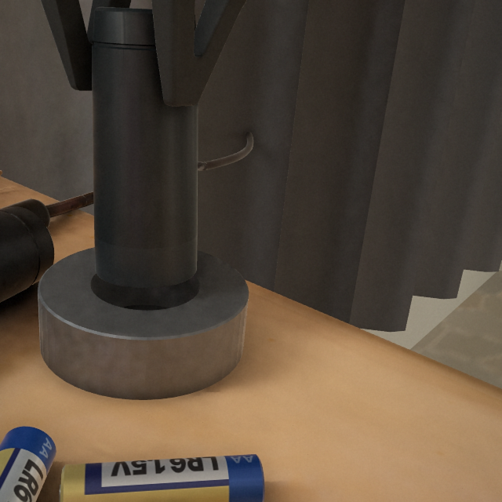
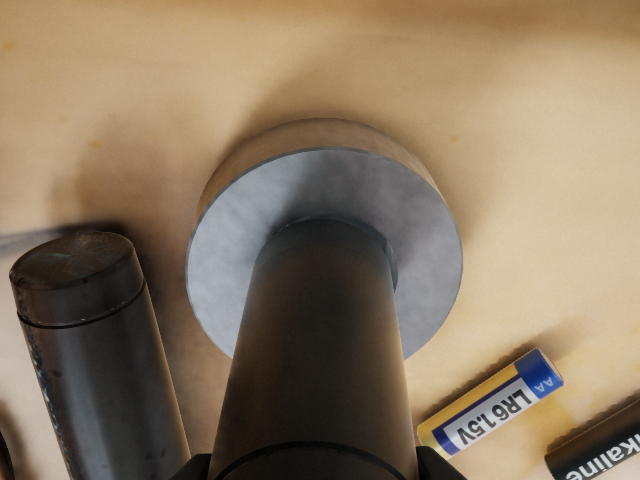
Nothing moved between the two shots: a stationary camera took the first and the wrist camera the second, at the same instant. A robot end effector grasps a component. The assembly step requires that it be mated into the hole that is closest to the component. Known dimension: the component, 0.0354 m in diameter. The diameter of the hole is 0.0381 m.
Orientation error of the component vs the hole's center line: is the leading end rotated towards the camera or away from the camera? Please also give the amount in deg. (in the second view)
away, 4°

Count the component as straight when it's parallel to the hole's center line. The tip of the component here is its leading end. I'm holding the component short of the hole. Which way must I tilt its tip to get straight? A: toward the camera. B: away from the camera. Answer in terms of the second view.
A

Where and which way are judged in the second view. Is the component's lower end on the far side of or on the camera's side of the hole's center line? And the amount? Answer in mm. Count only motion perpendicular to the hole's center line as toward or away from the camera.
camera's side, 2.1 mm

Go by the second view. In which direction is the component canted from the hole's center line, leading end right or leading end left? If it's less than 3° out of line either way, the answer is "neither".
right

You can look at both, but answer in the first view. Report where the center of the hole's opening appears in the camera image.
[145, 283]

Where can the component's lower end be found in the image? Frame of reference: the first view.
[146, 269]

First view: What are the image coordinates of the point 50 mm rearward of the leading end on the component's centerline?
[145, 127]

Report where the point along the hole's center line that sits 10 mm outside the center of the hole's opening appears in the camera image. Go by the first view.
[146, 257]

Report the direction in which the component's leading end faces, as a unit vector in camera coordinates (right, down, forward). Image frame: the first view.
[-0.04, 0.95, 0.32]

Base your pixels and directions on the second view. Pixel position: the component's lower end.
[321, 281]

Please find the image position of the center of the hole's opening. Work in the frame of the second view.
[326, 279]

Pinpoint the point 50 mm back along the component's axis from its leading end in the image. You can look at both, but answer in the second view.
[316, 413]

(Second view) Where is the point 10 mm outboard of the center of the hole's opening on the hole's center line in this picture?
[329, 300]

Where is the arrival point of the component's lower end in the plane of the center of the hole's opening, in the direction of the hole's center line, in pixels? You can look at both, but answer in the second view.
[320, 273]

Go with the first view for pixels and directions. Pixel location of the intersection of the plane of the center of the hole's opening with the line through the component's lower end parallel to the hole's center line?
[146, 280]

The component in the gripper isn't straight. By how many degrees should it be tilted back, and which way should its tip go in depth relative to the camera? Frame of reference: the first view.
6°, tip away from the camera

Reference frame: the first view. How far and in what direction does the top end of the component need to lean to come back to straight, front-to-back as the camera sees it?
6° toward the camera
